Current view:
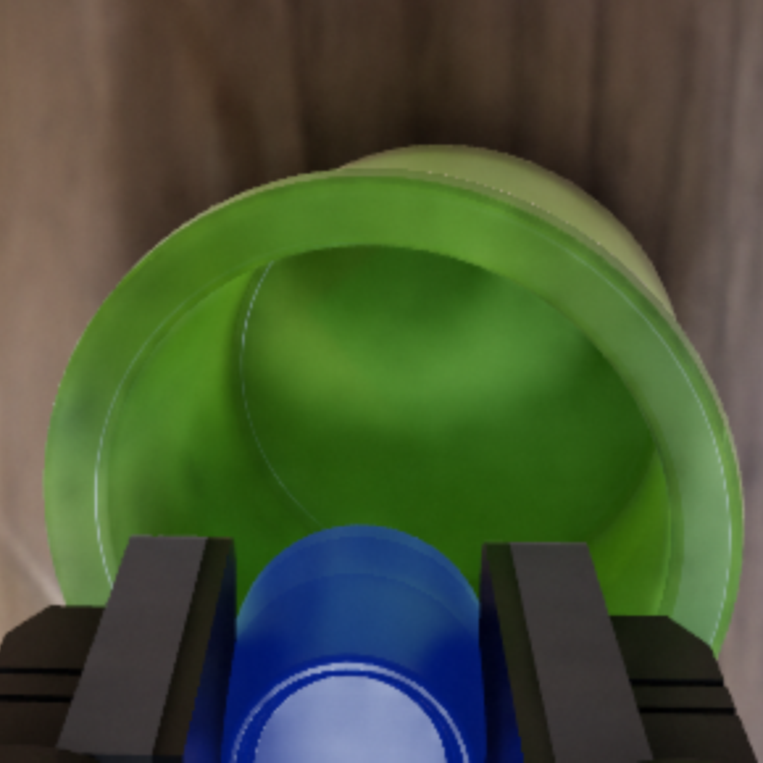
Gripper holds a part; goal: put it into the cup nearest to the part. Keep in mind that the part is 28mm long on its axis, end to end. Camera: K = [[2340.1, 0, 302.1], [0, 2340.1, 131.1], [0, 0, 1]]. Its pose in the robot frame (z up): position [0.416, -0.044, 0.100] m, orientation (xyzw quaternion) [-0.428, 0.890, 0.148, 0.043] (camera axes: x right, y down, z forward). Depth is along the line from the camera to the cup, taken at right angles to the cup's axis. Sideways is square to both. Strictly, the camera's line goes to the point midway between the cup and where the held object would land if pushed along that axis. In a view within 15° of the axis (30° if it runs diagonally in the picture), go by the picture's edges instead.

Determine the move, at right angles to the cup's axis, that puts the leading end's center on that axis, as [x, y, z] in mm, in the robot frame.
[6.1, -6.3, 0.0]
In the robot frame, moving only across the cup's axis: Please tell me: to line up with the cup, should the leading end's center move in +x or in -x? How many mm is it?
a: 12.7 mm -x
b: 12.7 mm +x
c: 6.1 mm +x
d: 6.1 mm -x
c
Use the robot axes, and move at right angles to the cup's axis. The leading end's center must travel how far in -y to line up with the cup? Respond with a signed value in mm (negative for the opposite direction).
6.3
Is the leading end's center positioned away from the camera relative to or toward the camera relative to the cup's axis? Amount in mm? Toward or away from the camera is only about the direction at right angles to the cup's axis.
Away, 8.5 mm
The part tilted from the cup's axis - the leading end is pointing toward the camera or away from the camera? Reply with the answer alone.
Away
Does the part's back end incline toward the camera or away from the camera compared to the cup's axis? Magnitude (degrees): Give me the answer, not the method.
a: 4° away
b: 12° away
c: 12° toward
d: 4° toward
c
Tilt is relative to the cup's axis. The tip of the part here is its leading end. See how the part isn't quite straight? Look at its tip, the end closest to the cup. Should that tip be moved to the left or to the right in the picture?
Right
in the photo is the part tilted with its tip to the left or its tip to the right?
left
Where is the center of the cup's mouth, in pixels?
[380, 523]
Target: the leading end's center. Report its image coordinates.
[361, 648]
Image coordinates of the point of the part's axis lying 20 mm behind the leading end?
[353, 739]
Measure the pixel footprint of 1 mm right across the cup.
13.8
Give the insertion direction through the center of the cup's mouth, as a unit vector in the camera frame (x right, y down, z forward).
[0.20, -0.23, 0.95]
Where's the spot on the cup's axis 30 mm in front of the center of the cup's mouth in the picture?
[295, 715]
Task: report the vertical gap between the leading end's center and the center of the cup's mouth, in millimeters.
2.6 mm
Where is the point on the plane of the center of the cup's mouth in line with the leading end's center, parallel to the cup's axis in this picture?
[368, 633]
